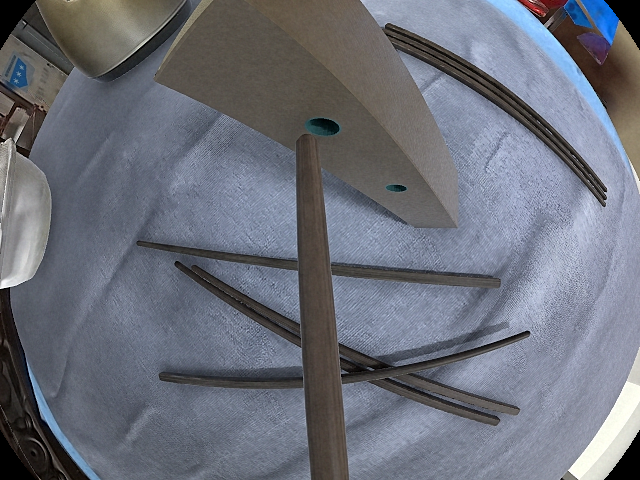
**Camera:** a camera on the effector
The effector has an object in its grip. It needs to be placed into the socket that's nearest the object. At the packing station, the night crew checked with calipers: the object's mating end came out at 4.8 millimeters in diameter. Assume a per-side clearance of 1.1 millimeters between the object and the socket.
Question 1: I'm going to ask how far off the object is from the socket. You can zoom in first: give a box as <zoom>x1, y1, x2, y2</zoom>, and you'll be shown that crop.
<zoom>220, 50, 420, 250</zoom>
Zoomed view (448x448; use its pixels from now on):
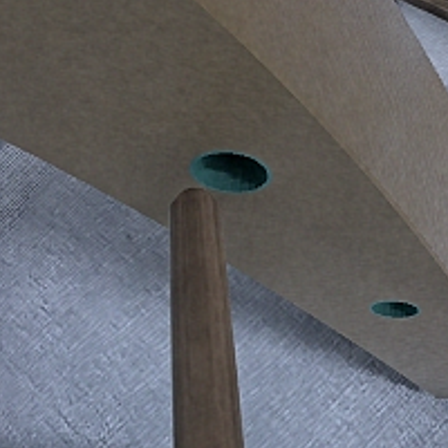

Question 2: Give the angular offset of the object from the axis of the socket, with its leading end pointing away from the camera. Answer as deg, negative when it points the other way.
+20.8

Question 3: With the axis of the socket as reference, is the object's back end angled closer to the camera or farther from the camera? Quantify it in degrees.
20.8° closer

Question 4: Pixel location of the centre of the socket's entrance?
(230, 173)

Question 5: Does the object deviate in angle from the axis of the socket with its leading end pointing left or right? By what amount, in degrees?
8.5° left

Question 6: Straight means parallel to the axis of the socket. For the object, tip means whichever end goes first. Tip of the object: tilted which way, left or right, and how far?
8.5° to the left

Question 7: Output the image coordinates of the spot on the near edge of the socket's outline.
(234, 153)

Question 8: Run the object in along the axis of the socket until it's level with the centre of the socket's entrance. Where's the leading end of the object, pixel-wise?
(199, 167)

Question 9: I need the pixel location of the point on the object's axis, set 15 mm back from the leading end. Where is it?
(201, 332)

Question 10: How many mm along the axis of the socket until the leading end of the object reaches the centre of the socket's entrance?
3.7 mm

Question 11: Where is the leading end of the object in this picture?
(194, 200)

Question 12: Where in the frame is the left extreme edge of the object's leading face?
(168, 199)

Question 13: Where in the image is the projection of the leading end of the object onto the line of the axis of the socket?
(226, 206)

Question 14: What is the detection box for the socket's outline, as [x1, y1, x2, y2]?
[193, 152, 268, 191]

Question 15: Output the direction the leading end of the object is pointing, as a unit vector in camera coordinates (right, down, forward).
[-0.07, -0.90, 0.44]
